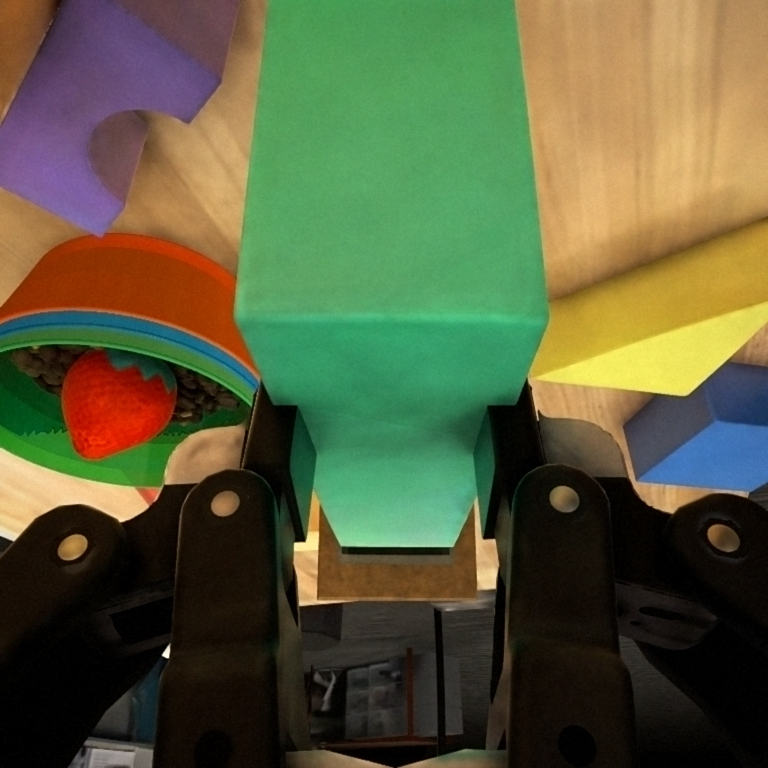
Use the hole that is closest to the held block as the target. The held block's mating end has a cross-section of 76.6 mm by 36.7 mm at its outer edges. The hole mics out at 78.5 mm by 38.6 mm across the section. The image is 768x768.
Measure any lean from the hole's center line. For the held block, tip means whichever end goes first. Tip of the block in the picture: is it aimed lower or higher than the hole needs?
lower
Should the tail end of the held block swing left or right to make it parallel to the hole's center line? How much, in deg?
right, 1°
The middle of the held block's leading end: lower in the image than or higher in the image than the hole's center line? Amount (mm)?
higher, 0.1 mm
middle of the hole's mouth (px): [394, 446]
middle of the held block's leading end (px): [396, 435]
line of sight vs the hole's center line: 11°
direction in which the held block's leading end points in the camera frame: [0.02, 0.40, 0.92]
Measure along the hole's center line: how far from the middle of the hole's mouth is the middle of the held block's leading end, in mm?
Can't tell exactly when looking along the axis: about 0 to 21 mm. A look from the side would settle it.
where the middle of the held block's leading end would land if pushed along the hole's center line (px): [396, 445]
